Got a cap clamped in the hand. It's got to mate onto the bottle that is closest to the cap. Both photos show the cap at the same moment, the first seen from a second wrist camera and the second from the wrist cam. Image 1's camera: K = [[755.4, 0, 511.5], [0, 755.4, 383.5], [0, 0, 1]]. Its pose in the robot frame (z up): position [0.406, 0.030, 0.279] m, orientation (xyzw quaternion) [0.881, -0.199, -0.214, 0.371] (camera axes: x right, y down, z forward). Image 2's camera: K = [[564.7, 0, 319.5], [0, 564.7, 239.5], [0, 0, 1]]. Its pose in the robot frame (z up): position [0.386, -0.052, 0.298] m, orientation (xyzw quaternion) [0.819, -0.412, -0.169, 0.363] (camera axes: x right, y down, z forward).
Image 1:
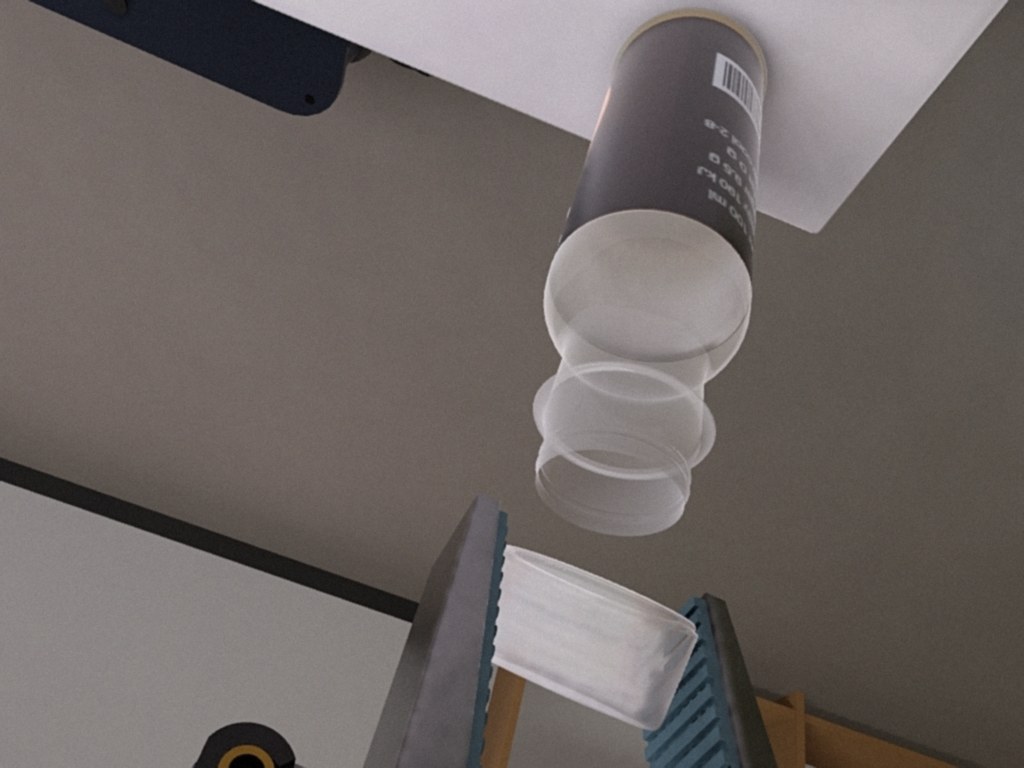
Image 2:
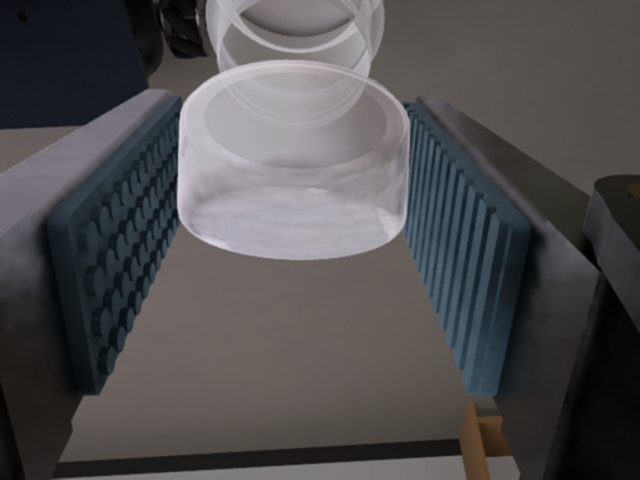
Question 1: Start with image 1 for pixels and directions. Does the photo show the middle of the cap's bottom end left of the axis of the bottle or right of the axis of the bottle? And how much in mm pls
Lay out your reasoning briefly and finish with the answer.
Leading end at (594, 586), bottle at (610, 484)
Gap along the axis ≈ 24.2 mm
Pushed straight on, it lands at (612, 484)
Its miss has a component of 2.2 px right
Scale that way ≈ 4.67 px/mm
Offset = 2.2 / 4.67 = 0.5 mm
Final answer: 0.5 mm right

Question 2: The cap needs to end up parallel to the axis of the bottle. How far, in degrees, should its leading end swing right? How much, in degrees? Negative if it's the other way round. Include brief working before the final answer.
Leading end at (594, 586)
20 mm back along its center line: (557, 687)
If it were straight, that would be at (576, 687)
The difference has a component of 19.6 px left
At about 5.49 px/mm, that's 19.6 / 5.49 = 3.6 mm
Its back end leans asin(3.6 / 20) = 10° that way, so its leading end points right
Final answer: -10

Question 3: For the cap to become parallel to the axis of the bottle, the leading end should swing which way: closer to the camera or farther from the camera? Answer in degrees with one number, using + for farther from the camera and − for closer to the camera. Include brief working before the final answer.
If it were straight, the cap would be seen about 64° from end-on
It's seen about 85° from end-on
Its back end leans 85 - 64 = 21° farther from the camera, so its leading end points closer to the camera
Final answer: 21
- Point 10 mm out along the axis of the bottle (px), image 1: (603, 523)
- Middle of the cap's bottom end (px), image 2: (295, 127)
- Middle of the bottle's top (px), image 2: (294, 61)
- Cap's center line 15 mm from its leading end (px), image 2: (293, 201)
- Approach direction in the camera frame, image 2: [-0.02, -0.73, 0.68]
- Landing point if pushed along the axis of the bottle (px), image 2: (296, 61)

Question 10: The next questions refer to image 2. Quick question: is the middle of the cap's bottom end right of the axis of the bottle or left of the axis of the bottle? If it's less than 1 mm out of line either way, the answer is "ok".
ok
